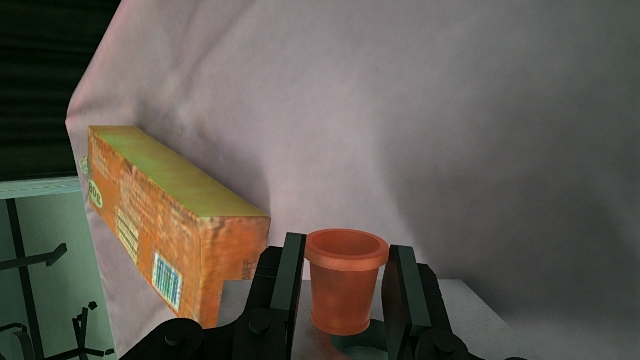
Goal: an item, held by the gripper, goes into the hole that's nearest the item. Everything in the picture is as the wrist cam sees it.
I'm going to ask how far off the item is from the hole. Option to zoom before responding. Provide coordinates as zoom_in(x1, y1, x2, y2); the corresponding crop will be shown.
zoom_in(200, 120, 440, 360)
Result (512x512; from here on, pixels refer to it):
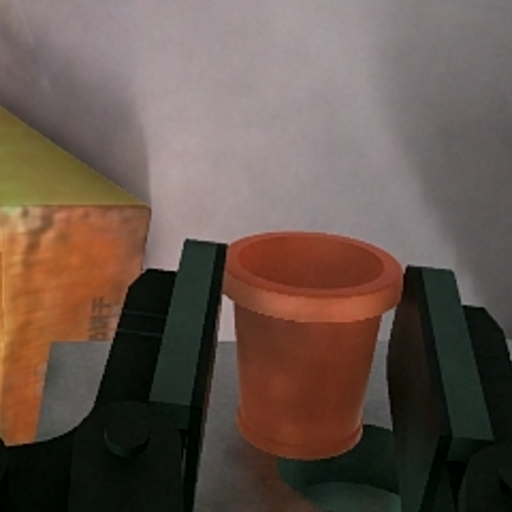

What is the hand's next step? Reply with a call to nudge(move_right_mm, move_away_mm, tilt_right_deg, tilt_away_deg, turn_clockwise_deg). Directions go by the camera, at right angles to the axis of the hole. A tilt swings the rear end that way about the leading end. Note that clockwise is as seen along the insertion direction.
nudge(10.6, -6.8, 0, 1, 0)
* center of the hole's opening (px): [360, 466]
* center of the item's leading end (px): [299, 426]
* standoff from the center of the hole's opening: 1.9 mm
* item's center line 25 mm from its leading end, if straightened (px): [310, 286]
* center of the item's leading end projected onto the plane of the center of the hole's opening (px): [298, 436]
